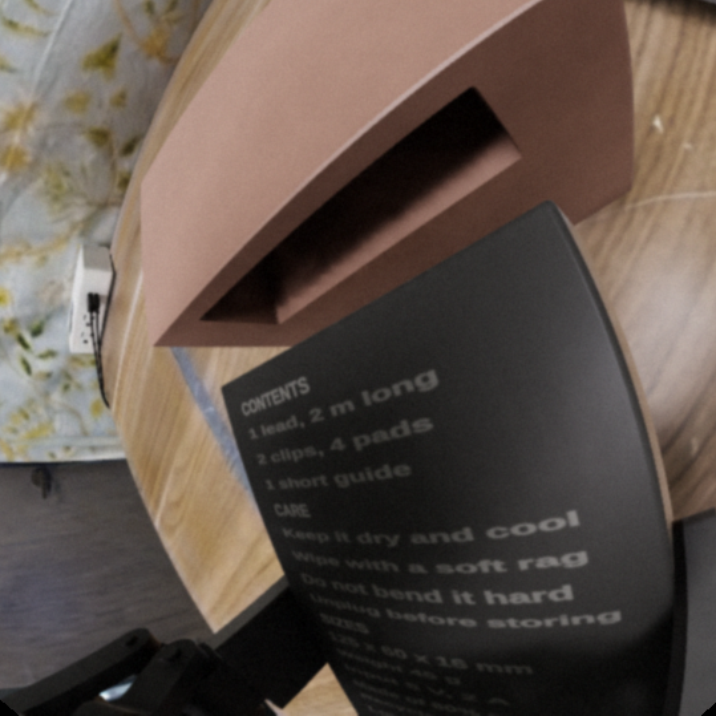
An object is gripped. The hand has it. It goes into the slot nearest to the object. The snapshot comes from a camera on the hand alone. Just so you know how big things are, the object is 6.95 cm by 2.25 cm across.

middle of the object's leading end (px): (370, 323)
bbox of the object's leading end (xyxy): [218, 195, 578, 386]
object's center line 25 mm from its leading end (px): (421, 467)
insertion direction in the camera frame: [-0.32, -0.88, 0.35]
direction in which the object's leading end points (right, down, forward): [-0.32, -0.91, 0.28]
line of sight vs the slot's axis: 61°
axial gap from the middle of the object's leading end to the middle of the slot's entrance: 17 mm

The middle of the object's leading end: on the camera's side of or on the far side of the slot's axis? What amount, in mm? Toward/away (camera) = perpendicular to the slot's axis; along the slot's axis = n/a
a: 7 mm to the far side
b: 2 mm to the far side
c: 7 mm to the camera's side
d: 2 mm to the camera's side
d

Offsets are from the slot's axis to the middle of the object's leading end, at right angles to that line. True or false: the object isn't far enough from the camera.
True

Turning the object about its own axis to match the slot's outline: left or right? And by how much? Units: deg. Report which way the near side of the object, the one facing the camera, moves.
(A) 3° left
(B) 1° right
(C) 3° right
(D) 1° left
C

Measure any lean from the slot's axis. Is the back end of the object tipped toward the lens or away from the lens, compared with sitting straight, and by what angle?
Away from the lens, 5°

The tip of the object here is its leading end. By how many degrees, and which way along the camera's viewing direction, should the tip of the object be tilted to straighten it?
5° away from the camera
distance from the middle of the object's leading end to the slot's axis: 2 mm
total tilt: 5°
